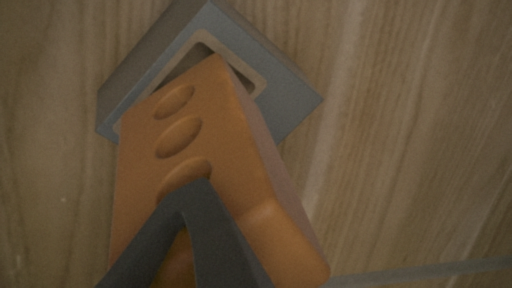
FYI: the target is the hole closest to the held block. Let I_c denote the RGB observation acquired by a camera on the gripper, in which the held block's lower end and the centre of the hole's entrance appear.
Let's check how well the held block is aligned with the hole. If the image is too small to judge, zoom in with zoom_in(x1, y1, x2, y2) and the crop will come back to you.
zoom_in(80, 20, 320, 260)
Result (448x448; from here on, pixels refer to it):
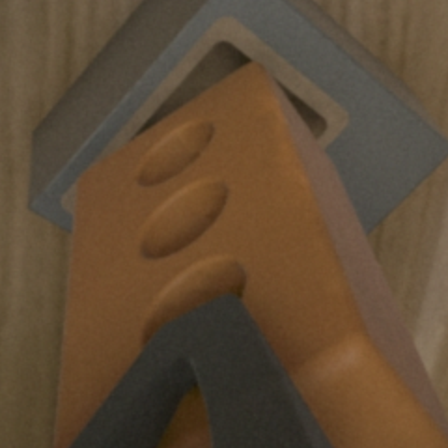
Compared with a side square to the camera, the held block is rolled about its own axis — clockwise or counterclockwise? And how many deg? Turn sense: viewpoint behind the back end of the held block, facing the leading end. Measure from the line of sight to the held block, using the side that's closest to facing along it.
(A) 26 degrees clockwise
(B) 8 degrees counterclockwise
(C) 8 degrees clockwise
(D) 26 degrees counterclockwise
D
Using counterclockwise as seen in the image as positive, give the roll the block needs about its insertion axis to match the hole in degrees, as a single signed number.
15
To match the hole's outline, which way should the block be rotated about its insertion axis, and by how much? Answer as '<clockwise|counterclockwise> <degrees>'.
counterclockwise 15
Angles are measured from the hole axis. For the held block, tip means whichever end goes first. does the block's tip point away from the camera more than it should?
yes
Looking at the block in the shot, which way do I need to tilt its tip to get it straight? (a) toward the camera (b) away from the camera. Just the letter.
a
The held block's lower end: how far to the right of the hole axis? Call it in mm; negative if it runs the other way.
0
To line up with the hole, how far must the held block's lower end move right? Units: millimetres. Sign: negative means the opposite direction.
0
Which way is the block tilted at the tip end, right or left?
Right
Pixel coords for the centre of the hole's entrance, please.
(207,160)
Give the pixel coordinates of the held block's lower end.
(207,169)
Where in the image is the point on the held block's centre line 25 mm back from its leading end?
(217,219)
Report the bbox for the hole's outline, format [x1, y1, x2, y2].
[79, 35, 332, 267]
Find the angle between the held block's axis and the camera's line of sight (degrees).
28 degrees
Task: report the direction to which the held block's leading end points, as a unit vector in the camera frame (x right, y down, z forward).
[-0.20, -0.52, 0.83]
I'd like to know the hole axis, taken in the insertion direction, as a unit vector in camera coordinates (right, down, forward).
[-0.24, -0.55, 0.80]
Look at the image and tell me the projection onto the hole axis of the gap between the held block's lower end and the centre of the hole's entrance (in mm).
6 mm
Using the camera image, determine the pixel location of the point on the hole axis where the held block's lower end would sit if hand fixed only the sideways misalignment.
(210,171)
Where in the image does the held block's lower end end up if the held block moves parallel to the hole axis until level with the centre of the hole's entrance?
(205,159)
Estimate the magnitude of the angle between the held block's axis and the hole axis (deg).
3 degrees
